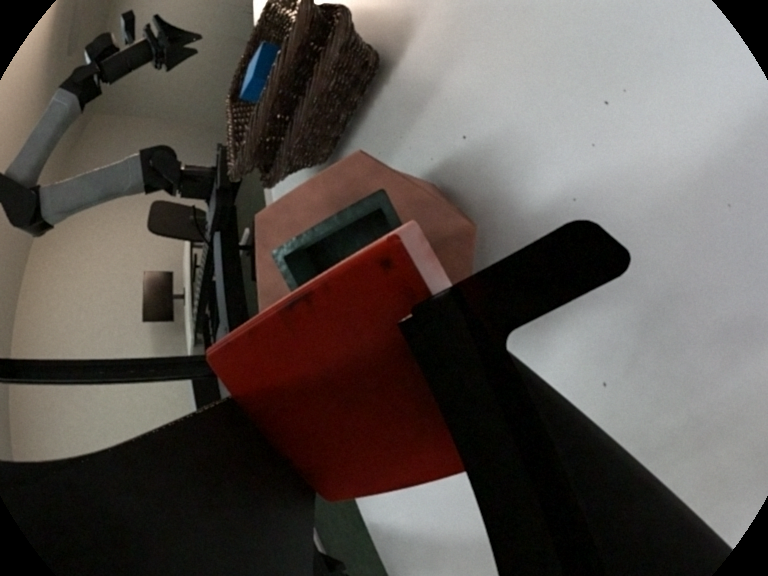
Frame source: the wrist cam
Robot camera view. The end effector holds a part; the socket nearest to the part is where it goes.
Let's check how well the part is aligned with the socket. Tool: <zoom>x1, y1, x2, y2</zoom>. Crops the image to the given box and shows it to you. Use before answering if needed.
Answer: <zoom>210, 90, 580, 460</zoom>
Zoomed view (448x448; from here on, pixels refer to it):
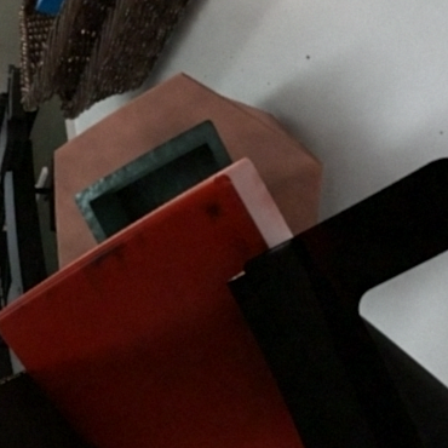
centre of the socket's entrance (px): (174, 233)
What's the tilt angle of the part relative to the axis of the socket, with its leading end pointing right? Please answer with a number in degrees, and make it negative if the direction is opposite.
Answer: 0
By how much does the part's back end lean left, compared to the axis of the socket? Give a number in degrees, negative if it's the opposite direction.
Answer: 0
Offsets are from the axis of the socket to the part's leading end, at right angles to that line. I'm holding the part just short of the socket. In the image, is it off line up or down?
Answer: down
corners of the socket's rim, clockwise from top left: (87, 202), (204, 136), (269, 267), (151, 316)
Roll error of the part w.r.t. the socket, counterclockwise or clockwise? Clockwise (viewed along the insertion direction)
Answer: counterclockwise
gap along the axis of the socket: 29.0 mm
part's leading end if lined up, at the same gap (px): (150, 258)
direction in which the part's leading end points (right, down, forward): [0.16, -0.26, 0.95]
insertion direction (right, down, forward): [0.15, -0.26, 0.95]
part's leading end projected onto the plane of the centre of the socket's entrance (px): (226, 250)
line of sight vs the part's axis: 23°
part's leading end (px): (214, 280)
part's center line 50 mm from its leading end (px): (168, 394)
